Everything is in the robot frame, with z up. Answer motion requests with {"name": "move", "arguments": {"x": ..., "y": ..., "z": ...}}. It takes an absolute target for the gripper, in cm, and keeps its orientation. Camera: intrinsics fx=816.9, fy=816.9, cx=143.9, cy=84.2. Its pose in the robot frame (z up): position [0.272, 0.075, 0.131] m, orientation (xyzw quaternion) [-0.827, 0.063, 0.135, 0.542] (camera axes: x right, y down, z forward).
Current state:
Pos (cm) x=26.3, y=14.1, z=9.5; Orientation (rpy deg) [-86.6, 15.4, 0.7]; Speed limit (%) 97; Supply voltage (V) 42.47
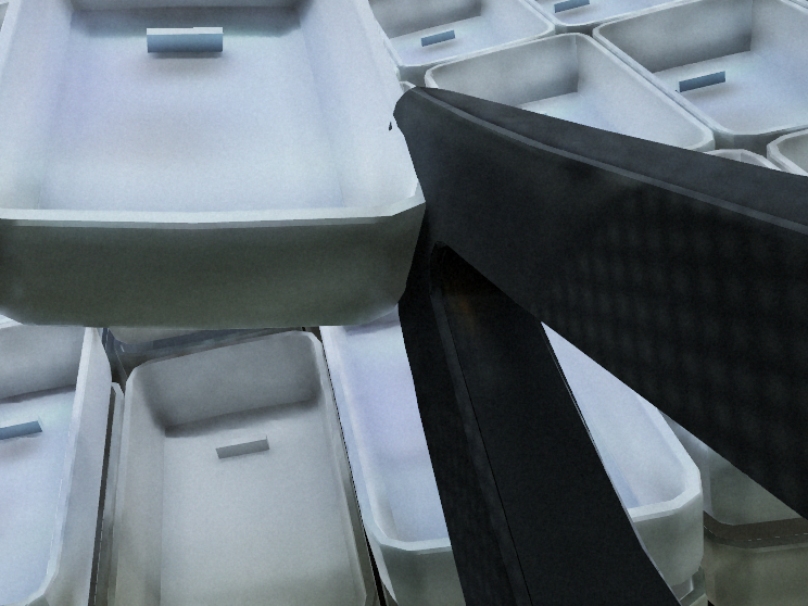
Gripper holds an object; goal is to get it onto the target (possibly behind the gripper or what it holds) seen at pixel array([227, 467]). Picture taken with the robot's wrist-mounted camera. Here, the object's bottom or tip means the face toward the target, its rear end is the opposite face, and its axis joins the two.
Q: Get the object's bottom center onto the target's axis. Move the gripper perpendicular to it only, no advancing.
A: {"name": "move", "arguments": {"x": 25.1, "y": 15.4, "z": 9.5}}
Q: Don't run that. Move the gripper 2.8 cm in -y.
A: {"name": "move", "arguments": {"x": 26.3, "y": 11.3, "z": 9.5}}
